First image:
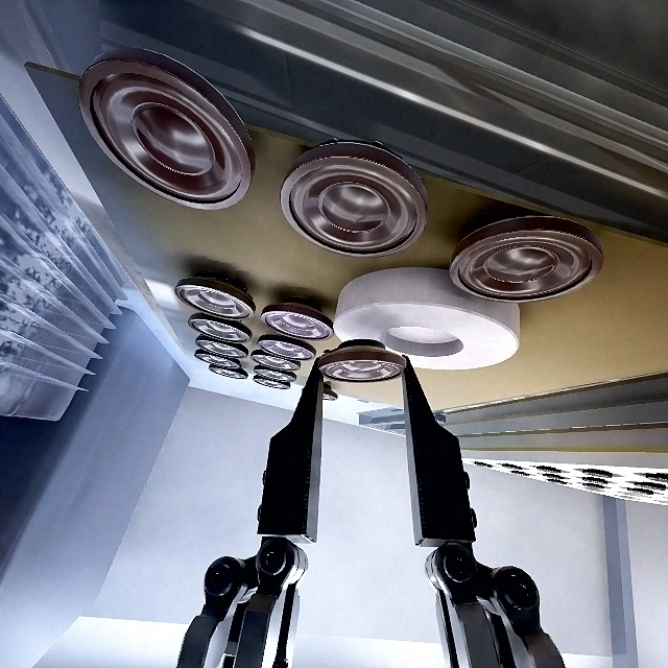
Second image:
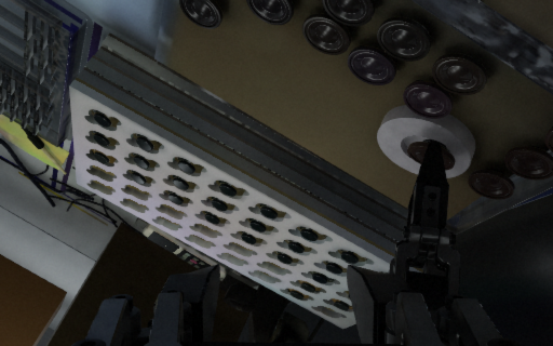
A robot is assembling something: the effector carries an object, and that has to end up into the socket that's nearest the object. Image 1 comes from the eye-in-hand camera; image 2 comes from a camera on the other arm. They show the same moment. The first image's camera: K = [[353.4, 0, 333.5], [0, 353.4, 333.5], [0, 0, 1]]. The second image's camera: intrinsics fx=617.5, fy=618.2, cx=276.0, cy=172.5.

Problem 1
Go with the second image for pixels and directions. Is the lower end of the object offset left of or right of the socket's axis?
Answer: right
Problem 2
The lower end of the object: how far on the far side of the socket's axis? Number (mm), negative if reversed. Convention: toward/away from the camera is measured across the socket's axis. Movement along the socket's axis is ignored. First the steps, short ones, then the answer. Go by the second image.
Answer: The second image: leading end at (435, 145), socket at (422, 150)
The first image: leading end at (361, 346), socket at (419, 343)
Let g be the gap along the axis, d the offset away from the second image's camera, and s the offset to the right in the second image
s ≈ 7.2 mm
In the second image it looks -6.1 mm out along the axis: 0.83 g + 0.55 d - 0.01 s = -6.1
In the first image it looks -21.1 mm across the axis (right is positive): 0.99 d + 0.1 s = -21.1
Solving: g = 7.3 mm, d = -22.0 mm
Answer: -22.0
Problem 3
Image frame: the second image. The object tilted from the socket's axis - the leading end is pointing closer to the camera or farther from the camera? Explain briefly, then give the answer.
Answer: Leading end at (435, 145)
10 mm back along its center line: (430, 158)
If it were straight, that would be at (430, 156)
The difference has a component of 1.4 px farther from the camera
At about 0.81 px/mm, that's 1.4 / 0.81 = 1.7 mm
Its tail end leans asin(1.7 / 10) = 10° that way, so its leading end points closer to the camera
Answer: closer
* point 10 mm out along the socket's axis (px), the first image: (416, 367)
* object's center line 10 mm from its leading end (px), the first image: (361, 371)
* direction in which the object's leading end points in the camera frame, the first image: [0.01, -0.93, 0.36]
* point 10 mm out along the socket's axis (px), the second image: (417, 160)
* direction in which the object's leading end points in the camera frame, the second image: [0.41, -0.87, 0.28]
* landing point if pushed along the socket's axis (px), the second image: (438, 137)
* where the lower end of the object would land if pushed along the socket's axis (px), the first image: (364, 328)
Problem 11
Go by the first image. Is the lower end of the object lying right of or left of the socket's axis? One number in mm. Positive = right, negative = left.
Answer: -21.8
